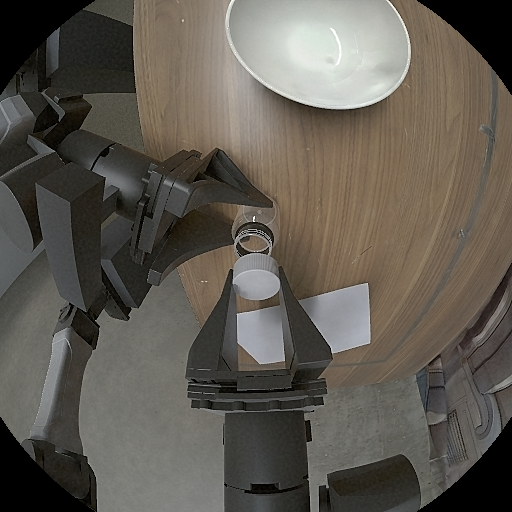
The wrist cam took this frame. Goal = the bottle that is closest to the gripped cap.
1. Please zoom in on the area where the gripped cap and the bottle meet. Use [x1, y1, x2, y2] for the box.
[210, 220, 310, 320]
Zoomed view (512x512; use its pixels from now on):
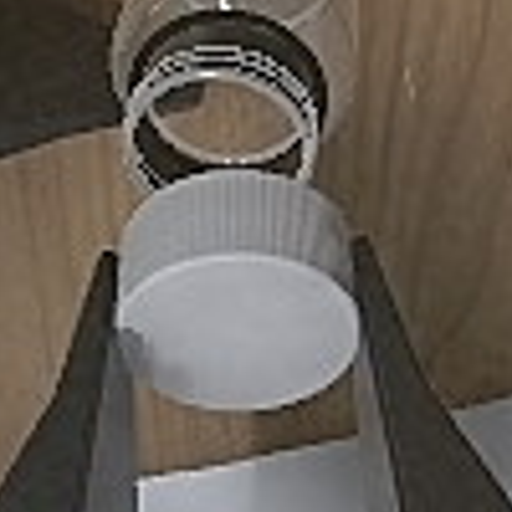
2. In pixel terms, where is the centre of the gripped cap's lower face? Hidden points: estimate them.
x=231, y=250
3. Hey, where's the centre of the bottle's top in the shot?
x=216, y=153
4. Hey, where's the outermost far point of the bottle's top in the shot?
x=204, y=228
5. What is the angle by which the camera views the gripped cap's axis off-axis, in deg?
46
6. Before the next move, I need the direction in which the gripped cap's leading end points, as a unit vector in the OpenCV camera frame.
[-0.01, -0.68, 0.74]
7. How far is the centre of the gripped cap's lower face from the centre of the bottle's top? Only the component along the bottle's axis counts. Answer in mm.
17.3 mm
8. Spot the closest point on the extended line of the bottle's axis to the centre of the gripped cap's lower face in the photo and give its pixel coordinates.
x=204, y=218
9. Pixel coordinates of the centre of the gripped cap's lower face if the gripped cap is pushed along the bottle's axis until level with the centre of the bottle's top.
x=241, y=185
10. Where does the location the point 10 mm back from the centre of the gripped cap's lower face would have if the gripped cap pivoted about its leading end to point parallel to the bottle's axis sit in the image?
x=225, y=293
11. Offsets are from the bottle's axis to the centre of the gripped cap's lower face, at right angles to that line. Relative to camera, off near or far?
Far
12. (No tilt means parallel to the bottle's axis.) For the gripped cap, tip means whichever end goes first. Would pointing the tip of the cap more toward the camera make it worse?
Yes
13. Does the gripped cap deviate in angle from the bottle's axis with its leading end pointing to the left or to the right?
Left
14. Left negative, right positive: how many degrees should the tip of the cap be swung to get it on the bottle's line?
7°
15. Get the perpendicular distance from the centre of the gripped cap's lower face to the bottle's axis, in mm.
7.6
